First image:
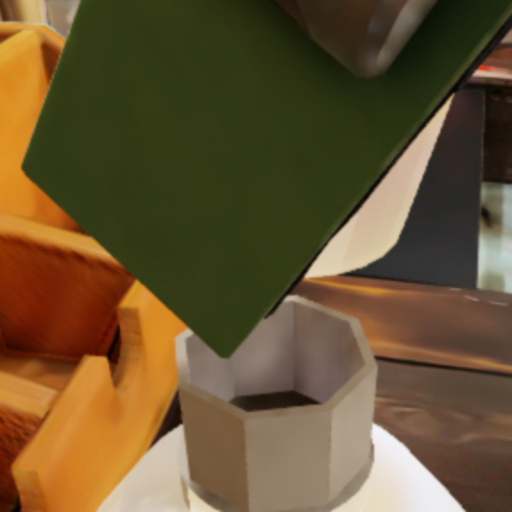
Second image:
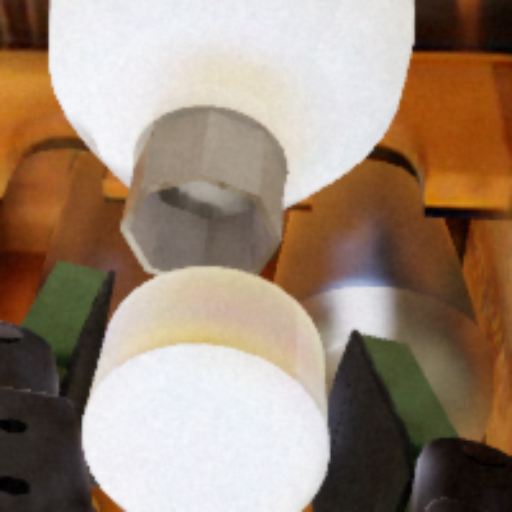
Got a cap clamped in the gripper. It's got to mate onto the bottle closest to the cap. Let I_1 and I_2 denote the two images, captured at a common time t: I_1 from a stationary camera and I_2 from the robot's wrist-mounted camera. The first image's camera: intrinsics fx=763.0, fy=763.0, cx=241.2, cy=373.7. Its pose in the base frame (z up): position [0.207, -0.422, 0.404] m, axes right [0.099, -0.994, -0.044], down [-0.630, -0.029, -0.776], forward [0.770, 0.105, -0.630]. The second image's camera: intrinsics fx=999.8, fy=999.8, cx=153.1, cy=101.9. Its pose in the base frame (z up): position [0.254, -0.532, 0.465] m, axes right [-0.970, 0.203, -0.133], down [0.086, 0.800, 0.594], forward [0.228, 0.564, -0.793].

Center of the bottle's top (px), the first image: (272, 351)
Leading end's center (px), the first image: (253, 183)
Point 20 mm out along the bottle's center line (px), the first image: (269, 214)
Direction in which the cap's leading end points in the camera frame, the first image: [-0.18, 0.71, 0.68]
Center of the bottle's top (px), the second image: (200, 235)
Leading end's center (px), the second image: (212, 360)
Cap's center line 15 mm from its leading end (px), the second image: (205, 429)
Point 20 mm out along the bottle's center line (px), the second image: (187, 325)
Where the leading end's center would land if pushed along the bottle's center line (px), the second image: (225, 239)
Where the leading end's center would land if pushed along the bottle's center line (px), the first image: (260, 371)
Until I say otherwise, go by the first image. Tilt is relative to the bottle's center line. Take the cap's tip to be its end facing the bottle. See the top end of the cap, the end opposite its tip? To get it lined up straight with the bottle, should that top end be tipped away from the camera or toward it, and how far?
Away from the camera, 5 degrees.
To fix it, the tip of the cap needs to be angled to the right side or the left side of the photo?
It needs to be angled to the right side.
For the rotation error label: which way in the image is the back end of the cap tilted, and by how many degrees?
Right, 13°
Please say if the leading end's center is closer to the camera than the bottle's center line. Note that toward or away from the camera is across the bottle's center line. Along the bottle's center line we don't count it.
Yes
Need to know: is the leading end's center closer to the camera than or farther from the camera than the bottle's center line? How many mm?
4.1 mm closer
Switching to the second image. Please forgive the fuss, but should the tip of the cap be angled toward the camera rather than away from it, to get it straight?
Yes
